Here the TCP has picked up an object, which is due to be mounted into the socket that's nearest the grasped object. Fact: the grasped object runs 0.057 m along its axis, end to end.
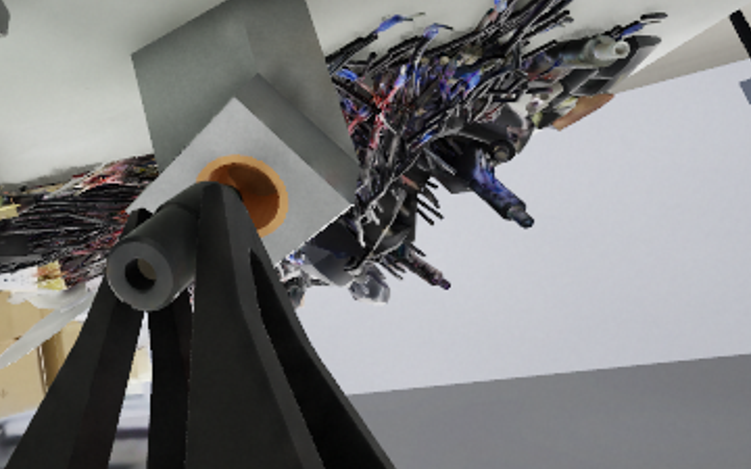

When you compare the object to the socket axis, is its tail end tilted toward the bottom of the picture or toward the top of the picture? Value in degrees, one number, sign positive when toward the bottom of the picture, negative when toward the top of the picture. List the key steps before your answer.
Leading end at (226, 200)
50 mm back along its center line: (154, 262)
If it were straight, that would be at (161, 300)
The difference has a component of 34.2 px toward the top of the picture
At about 4.47 px/mm, that's 34.2 / 4.47 = 7.7 mm
Its tail end leans asin(7.7 / 50) = 9° that way, so its leading end points toward the bottom of the picture
Final answer: -9
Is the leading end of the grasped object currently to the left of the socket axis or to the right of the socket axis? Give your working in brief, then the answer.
Leading end at (226, 200), socket at (239, 198)
Gap along the axis ≈ 5.6 mm
Pushed straight in, it lands at (231, 192)
Its miss has a component of 8.2 px left
Scale that way ≈ 3.59 px/mm
Offset = 8.2 / 3.59 = 2.3 mm
Final answer: left
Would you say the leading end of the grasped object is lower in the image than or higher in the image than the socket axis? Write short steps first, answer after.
Leading end at (226, 200), socket at (239, 198)
Gap along the axis ≈ 5.6 mm
Pushed straight in, it lands at (231, 192)
Its miss has a component of 4.1 px toward the top of the picture
Scale that way ≈ 3.27 px/mm
Offset = 4.1 / 3.27 = 1.3 mm
Final answer: higher
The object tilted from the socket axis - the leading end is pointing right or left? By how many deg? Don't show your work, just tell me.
2° right
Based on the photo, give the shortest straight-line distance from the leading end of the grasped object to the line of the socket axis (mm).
2.6
